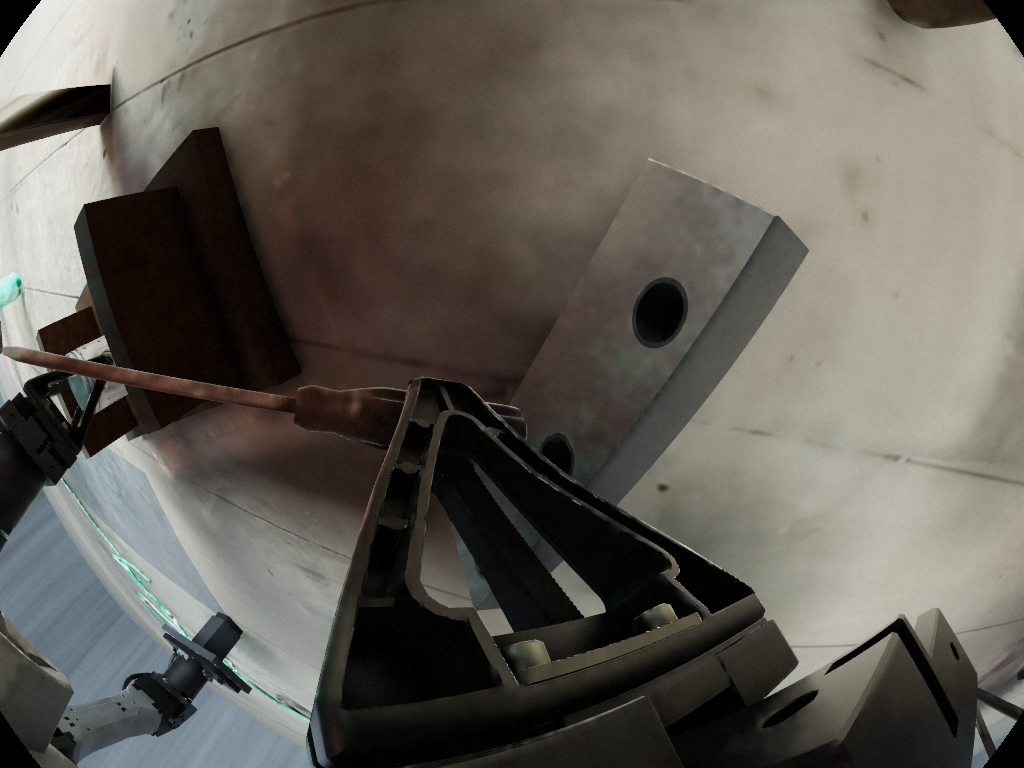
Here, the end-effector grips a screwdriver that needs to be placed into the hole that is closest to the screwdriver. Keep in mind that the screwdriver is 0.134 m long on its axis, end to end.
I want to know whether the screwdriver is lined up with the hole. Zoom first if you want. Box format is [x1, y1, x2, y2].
[280, 240, 670, 630]
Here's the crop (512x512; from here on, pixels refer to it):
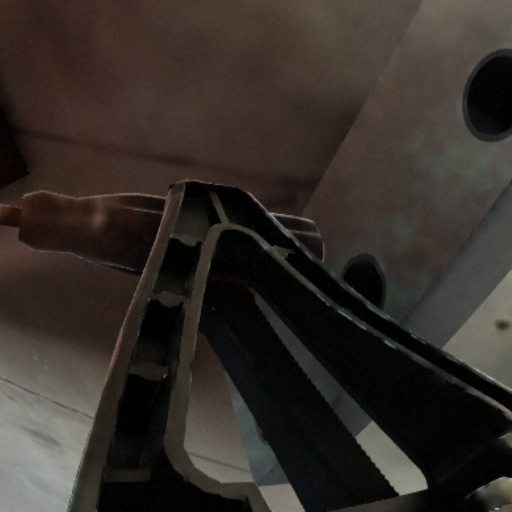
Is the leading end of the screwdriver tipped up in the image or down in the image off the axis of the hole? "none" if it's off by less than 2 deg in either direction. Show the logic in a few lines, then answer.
Leading end at (312, 255)
50 mm back along its center line: (49, 222)
If it were straight, that would be at (50, 218)
The difference has a component of 4.3 px down in the image
At about 6.12 px/mm, that's 4.3 / 6.12 = 0.7 mm
Its back end leans asin(0.7 / 50) = 1° that way, so its leading end points up in the image
Answer: none
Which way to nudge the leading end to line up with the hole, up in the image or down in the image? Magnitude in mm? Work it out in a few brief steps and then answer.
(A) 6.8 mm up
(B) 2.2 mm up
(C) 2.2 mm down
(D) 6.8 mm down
Leading end at (312, 255), hole at (360, 293)
Gap along the axis ≈ 14.2 mm
Pushed straight in, it lands at (369, 262)
Its miss has a component of 31.9 px up in the image
Scale that way ≈ 4.71 px/mm
Offset = 31.9 / 4.71 = 6.8 mm
Answer: D
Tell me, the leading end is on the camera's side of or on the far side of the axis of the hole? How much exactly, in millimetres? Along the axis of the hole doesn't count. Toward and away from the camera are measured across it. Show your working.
Leading end at (312, 255), hole at (360, 293)
Gap along the axis ≈ 14.2 mm
Pushed straight in, it lands at (369, 262)
Its miss has a component of 6.1 px towards the camera
Scale that way ≈ 2.84 px/mm
Offset = 6.1 / 2.84 = 2.1 mm
Answer: camera's side, 2.1 mm
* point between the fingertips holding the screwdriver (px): (194, 227)
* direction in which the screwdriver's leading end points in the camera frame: [0.86, 0.15, 0.48]
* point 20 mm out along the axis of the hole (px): (277, 286)
